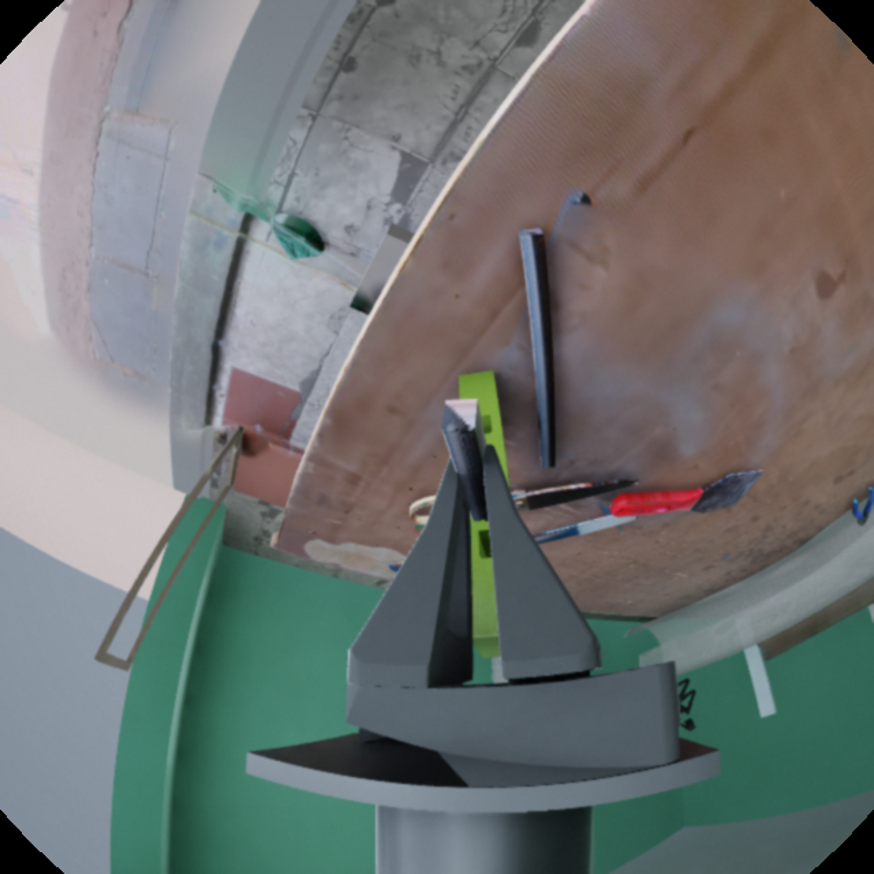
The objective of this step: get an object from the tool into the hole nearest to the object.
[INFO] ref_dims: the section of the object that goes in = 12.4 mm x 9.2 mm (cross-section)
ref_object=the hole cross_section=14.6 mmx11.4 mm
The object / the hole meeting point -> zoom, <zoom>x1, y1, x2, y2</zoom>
<zoom>400, 440, 560, 600</zoom>
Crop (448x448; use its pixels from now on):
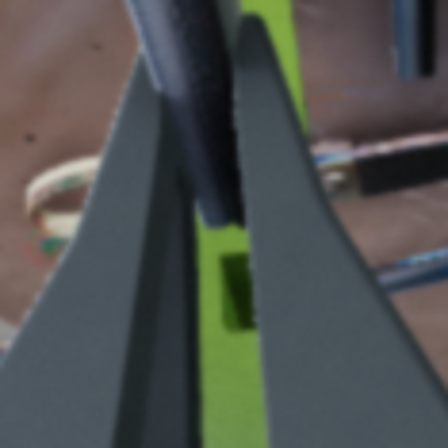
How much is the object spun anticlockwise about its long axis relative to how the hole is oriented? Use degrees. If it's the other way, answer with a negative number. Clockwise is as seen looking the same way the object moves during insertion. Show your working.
Across its leading end, its midline runs from (203, 192) to (268, 192)
Matched to the hole, that would run from (203, 196) to (268, 188)
So it's rolled about 8° clockwise
Answer: -8
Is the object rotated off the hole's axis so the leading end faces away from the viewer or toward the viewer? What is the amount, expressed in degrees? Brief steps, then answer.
If it were straight, the object would be seen about 32° from end-on
It's seen about 29° from end-on
Its rear end leans 32 - 29 = 3° toward the viewer, so its leading end points away from the viewer
Answer: 3° away
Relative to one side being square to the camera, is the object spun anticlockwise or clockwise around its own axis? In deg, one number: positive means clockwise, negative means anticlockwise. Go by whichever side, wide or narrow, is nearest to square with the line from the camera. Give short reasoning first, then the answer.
Across its leading end, its midline runs from (203, 192) to (268, 192)
Square to the camera, that would run from (204, 200) to (267, 184)
So it's rolled about 16° clockwise
Answer: 16
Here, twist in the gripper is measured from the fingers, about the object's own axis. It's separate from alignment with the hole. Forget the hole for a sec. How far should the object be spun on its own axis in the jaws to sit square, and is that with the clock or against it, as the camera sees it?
7 degrees against the clock
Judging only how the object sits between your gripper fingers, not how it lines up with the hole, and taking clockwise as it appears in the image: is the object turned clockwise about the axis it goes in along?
Yes
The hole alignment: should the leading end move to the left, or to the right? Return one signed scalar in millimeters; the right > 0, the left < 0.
-0.6
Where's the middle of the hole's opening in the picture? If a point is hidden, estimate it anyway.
(255, 289)
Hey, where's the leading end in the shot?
(235, 192)
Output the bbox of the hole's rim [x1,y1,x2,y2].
[219, 247, 293, 333]
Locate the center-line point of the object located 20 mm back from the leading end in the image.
(217, 117)
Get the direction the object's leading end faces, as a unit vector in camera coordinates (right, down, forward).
[0.21, 0.62, 0.76]
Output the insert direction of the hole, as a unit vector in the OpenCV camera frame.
[0.22, 0.65, 0.73]
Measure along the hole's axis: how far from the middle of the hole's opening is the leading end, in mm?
31.8 mm
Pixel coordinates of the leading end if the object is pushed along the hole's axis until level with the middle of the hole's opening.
(259, 289)
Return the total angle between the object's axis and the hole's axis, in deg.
2
